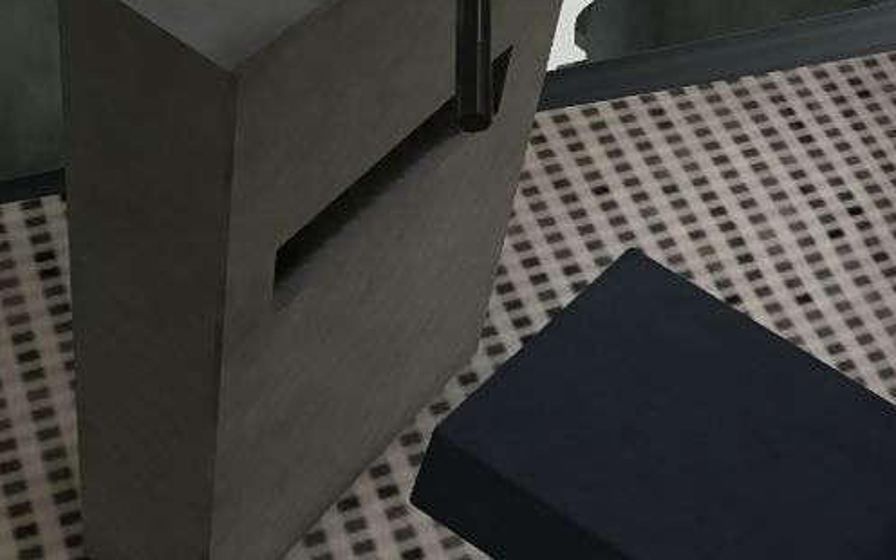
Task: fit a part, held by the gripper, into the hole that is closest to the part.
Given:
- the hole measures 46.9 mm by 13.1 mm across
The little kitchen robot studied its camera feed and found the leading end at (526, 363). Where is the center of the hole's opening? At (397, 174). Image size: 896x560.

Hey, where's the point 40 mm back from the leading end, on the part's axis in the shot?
(816, 554)
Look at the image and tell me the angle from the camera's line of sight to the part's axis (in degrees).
77°
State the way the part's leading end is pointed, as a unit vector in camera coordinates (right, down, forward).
[-0.82, -0.50, 0.28]
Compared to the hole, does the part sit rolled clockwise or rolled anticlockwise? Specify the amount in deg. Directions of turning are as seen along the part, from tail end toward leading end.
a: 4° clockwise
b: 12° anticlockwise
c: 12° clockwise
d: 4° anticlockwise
c
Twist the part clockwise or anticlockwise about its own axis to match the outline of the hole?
Anticlockwise
